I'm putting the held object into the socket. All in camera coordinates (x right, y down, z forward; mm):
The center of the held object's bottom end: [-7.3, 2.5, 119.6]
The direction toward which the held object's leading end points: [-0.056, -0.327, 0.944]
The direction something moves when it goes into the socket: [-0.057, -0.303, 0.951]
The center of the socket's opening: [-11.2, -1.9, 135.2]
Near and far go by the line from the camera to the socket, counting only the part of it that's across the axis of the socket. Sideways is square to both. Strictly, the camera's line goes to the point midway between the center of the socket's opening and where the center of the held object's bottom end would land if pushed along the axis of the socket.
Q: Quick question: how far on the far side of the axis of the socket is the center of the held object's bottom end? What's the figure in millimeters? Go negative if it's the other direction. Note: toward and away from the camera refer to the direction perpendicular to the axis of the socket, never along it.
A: -0.7
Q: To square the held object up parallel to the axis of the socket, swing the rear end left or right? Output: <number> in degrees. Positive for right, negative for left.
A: 0
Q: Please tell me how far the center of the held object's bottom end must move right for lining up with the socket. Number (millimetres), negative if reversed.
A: -2.9
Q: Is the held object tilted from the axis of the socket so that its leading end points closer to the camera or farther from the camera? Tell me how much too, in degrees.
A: Closer, 1 deg
